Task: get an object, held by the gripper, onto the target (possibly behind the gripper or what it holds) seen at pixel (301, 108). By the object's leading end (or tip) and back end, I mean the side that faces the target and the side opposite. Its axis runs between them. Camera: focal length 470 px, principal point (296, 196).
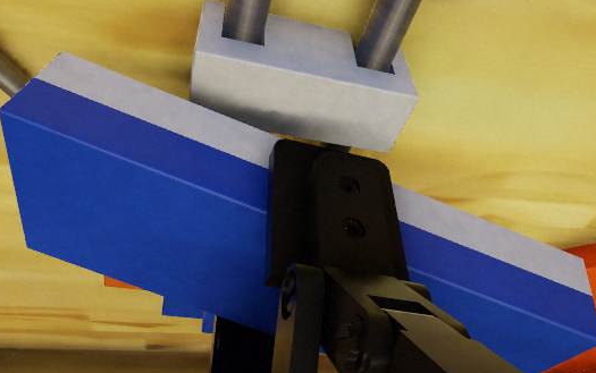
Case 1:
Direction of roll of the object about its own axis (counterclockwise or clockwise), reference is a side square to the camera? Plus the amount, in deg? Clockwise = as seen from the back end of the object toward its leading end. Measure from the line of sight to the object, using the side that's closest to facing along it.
Clockwise, 10°
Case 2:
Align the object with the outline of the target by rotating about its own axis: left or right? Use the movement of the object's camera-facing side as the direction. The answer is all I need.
Left
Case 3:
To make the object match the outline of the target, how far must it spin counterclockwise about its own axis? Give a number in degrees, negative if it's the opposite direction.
5
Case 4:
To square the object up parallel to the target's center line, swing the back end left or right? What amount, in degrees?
Right, 14°
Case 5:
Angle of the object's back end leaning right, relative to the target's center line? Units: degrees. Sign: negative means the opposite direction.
-14
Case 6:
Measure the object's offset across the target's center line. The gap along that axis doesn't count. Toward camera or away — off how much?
17.9 mm away from the camera.
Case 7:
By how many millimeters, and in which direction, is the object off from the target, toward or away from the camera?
17.9 mm away from the camera
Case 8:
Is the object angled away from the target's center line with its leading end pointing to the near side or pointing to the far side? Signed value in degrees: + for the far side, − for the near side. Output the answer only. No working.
3
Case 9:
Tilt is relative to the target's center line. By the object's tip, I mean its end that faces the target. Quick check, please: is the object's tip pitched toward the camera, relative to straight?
No
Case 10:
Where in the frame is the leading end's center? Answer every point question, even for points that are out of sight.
(304, 219)
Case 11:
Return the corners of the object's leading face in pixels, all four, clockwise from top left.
(61, 47), (585, 257), (468, 335), (71, 187)
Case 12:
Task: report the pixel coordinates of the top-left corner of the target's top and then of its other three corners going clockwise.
(191, 51), (421, 94), (389, 153), (185, 121)
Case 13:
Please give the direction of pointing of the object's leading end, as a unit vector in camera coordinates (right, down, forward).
[0.21, -0.71, 0.67]
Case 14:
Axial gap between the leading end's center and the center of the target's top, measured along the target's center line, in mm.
35.3 mm
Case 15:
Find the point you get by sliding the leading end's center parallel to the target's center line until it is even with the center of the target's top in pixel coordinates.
(299, 146)
